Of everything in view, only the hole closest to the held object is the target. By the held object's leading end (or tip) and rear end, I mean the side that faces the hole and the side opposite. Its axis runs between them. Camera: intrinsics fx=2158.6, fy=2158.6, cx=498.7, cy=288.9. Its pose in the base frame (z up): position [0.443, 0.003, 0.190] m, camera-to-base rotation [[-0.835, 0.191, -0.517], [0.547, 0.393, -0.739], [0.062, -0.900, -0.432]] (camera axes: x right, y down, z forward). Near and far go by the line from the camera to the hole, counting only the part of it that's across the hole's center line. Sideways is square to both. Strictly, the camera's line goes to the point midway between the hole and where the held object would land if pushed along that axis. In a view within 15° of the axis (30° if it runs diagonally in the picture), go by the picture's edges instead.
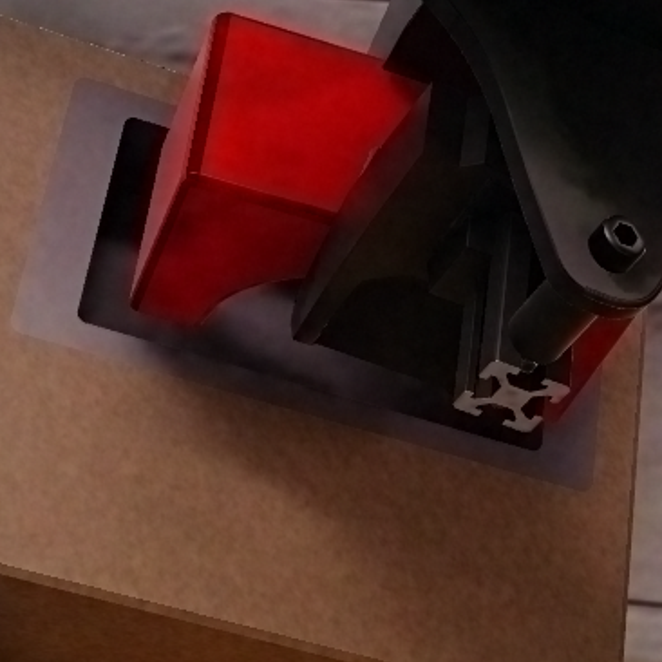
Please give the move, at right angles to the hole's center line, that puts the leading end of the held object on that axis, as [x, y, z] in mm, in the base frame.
[2.5, -1.6, 1.2]

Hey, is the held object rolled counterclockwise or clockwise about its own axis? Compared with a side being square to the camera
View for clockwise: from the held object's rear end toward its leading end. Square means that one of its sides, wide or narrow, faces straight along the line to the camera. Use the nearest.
Counterclockwise

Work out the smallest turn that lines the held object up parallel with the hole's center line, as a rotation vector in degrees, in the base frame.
[-4, 1, 0]

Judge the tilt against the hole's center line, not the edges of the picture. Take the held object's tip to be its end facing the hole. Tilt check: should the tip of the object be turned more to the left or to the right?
left

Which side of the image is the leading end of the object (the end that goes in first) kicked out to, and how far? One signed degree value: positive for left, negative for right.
-2.4°

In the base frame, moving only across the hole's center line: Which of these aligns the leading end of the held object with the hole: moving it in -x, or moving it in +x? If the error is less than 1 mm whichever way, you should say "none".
+x

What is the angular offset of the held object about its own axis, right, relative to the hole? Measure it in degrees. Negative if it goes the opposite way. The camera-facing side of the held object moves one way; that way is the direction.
+0.5

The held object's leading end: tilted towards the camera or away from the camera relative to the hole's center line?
Towards

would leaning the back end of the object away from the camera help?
no
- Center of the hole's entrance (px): (332, 283)
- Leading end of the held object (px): (359, 283)
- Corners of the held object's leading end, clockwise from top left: (162, 141), (568, 259), (559, 426), (127, 310)
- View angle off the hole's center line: 35.9°
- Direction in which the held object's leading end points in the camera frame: [-0.36, 0.55, 0.75]
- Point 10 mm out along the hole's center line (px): (355, 246)
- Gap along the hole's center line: 2.6 mm
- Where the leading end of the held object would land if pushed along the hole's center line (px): (353, 292)
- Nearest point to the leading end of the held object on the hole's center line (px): (338, 274)
